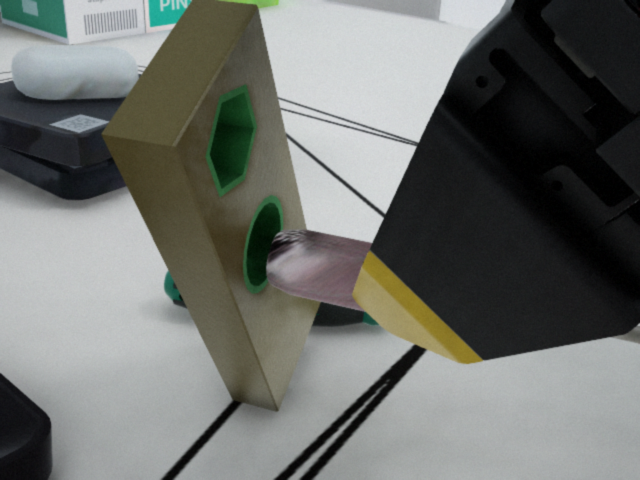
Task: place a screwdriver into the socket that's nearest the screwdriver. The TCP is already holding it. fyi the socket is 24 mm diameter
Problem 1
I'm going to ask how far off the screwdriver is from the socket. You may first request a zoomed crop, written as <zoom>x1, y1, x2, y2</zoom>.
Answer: <zoom>210, 140, 420, 350</zoom>
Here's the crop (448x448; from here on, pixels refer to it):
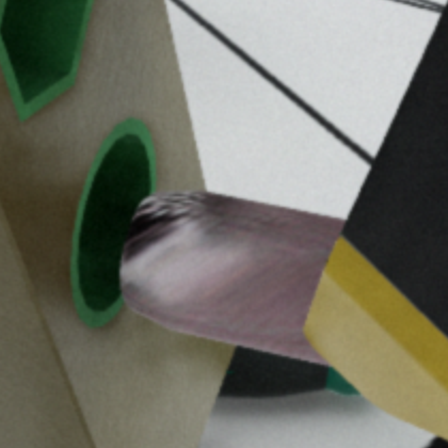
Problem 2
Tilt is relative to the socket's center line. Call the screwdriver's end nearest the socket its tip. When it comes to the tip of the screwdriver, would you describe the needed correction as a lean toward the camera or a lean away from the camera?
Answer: Away
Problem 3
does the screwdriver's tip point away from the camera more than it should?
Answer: no
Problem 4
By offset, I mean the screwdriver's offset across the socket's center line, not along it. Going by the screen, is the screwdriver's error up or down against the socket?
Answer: The error is down on the screen.
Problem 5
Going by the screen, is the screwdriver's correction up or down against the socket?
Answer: The correction is up on the screen.
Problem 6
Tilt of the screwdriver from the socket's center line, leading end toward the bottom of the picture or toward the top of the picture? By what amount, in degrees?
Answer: 0°
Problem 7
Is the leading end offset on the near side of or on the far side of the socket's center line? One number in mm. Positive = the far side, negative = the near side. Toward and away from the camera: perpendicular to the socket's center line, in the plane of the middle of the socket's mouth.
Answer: 4.3
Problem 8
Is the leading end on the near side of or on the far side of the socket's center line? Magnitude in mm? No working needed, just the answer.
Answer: far side, 4.3 mm
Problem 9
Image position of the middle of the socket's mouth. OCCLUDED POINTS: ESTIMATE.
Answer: (115, 223)
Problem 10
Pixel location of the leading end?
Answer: (132, 248)
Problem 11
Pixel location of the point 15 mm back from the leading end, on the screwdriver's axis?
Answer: (238, 270)
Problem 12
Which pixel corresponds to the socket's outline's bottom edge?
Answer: (97, 313)
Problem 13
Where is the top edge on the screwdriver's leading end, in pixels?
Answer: (145, 191)
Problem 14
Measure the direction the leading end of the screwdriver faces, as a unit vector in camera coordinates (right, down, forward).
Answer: [-0.95, -0.19, 0.25]
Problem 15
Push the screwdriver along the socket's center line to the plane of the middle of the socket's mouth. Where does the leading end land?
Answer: (122, 246)
